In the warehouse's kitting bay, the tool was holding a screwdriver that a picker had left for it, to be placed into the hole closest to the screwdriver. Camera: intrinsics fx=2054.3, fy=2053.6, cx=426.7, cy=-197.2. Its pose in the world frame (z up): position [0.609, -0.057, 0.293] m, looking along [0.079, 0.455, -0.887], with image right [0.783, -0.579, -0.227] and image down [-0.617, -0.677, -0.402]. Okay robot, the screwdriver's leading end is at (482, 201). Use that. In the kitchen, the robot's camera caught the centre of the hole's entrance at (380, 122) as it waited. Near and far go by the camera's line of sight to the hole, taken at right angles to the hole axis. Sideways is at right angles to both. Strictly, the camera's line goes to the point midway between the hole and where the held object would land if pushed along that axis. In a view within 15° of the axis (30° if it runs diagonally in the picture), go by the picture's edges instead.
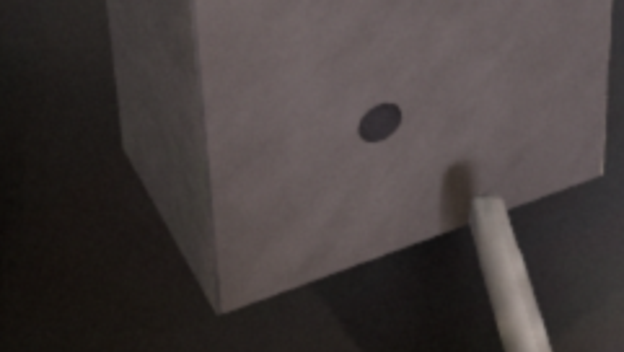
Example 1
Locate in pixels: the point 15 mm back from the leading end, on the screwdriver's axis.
(512, 296)

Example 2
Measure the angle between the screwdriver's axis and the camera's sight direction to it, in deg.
44°

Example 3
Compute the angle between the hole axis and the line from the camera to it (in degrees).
47°

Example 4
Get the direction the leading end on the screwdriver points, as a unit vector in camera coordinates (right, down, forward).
[-0.18, -0.51, 0.84]

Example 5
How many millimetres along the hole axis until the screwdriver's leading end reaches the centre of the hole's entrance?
18.2 mm

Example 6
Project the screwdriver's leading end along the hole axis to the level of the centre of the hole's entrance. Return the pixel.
(410, 106)

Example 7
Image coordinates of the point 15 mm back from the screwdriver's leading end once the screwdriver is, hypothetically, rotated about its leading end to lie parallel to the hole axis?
(549, 289)

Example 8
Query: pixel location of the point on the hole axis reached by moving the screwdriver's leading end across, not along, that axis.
(451, 219)

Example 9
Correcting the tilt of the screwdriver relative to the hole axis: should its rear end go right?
Yes

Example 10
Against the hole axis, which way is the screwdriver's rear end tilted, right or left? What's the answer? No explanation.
Left

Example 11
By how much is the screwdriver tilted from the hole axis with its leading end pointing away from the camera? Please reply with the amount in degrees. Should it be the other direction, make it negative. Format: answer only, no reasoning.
8

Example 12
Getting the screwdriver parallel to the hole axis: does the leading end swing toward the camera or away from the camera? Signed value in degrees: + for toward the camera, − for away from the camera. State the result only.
8

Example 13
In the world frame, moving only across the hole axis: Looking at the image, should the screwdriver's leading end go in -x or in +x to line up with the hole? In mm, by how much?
-x, 4.0 mm

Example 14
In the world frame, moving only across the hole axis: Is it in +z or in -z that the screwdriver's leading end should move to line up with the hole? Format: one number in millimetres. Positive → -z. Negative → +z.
-1.0

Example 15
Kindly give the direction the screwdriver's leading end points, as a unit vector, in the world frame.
[0.24, 0.83, -0.50]
